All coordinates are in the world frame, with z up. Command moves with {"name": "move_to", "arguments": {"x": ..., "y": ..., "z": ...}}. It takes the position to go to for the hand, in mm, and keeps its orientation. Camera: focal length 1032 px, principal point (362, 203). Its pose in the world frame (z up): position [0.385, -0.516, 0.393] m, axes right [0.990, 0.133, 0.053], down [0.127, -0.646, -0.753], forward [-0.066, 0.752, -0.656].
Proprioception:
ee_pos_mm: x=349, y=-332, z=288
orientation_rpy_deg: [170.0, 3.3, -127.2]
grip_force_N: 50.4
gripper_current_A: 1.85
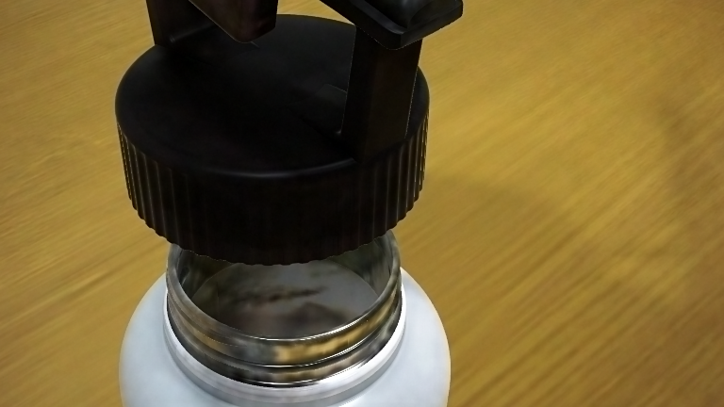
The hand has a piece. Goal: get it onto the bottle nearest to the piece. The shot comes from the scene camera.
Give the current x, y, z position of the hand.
x=349, y=-332, z=288
